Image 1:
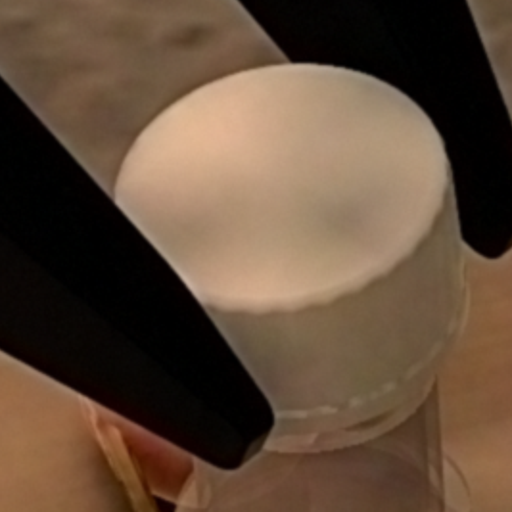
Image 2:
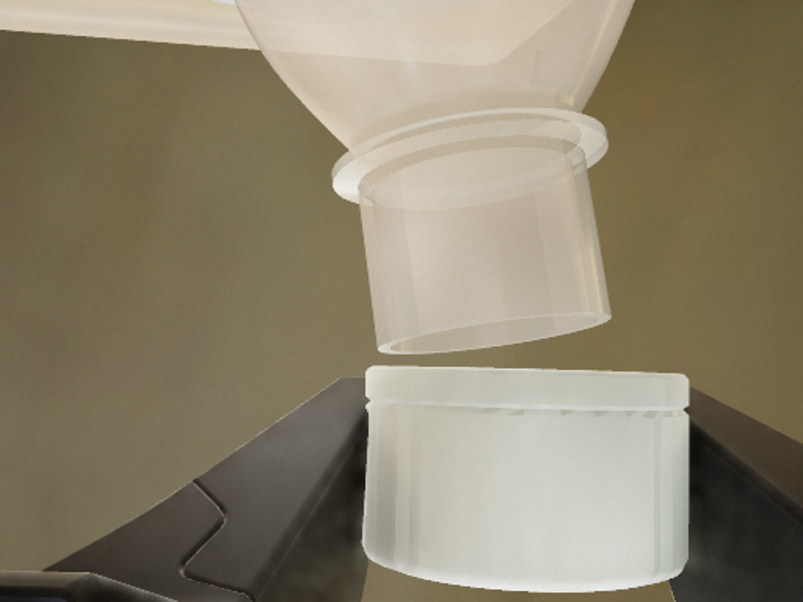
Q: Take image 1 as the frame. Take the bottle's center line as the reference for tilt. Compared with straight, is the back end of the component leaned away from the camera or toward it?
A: Toward the camera
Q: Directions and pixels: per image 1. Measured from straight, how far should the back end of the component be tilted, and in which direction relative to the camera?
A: 9°, away from the camera
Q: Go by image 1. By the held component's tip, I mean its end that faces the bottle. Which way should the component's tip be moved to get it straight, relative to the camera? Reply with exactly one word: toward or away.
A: toward
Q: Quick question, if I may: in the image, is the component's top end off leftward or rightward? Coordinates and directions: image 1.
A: It is off 4° leftward.
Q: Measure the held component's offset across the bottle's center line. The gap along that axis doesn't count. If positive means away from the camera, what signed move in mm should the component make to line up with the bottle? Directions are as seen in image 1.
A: -3.7 mm
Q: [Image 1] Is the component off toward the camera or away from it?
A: away
